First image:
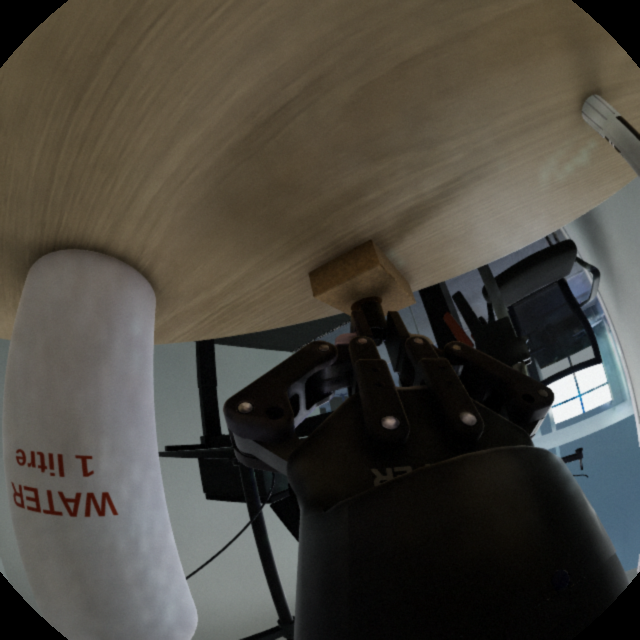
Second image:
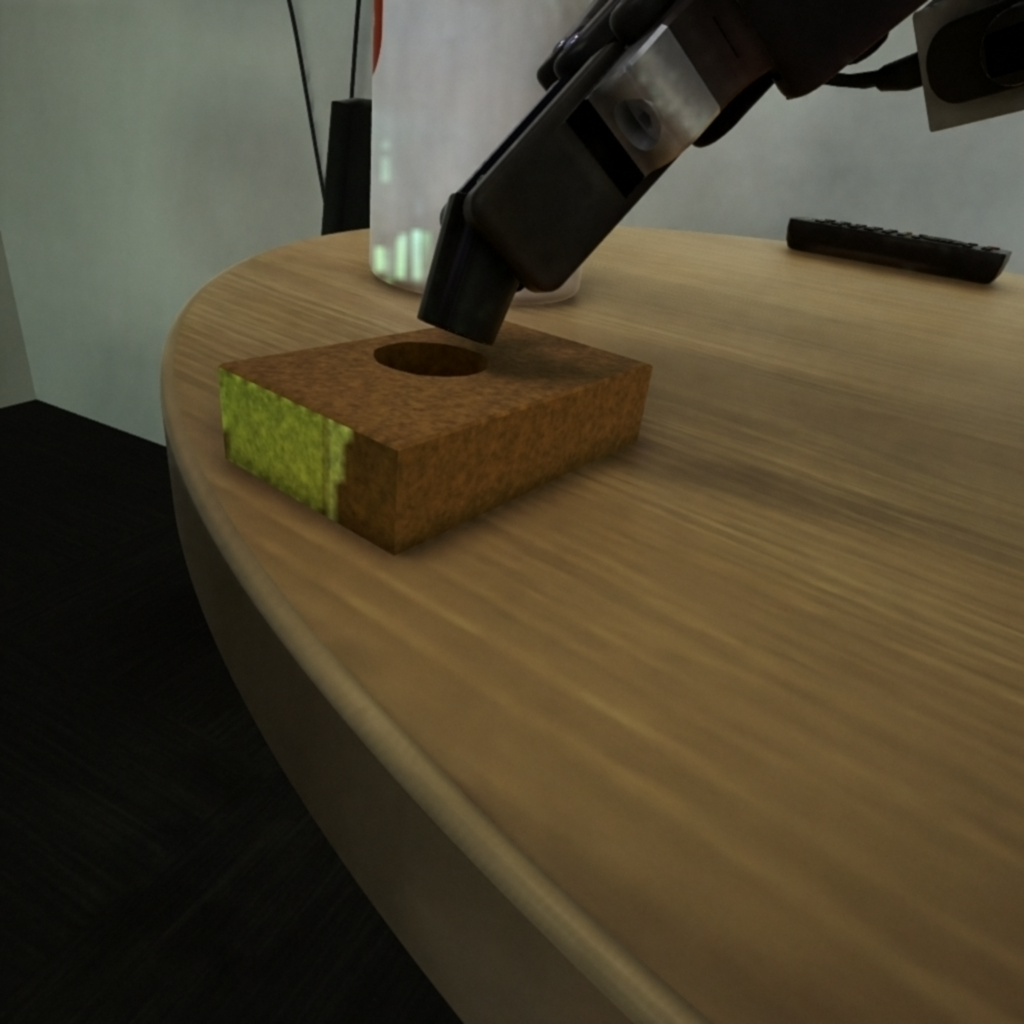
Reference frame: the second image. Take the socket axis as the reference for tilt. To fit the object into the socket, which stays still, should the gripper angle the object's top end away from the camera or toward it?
Angle the top end 15.6 degrees toward the camera.
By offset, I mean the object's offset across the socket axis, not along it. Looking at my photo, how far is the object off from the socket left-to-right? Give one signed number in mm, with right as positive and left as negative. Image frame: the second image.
+4.1 mm
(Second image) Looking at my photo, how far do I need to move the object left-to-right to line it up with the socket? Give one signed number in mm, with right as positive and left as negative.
-4.1 mm
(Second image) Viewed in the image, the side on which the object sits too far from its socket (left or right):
Right
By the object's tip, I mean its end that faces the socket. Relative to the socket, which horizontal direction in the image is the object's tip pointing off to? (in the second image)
Left
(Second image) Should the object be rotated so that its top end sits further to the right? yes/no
no
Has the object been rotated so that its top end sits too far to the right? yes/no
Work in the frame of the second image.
yes
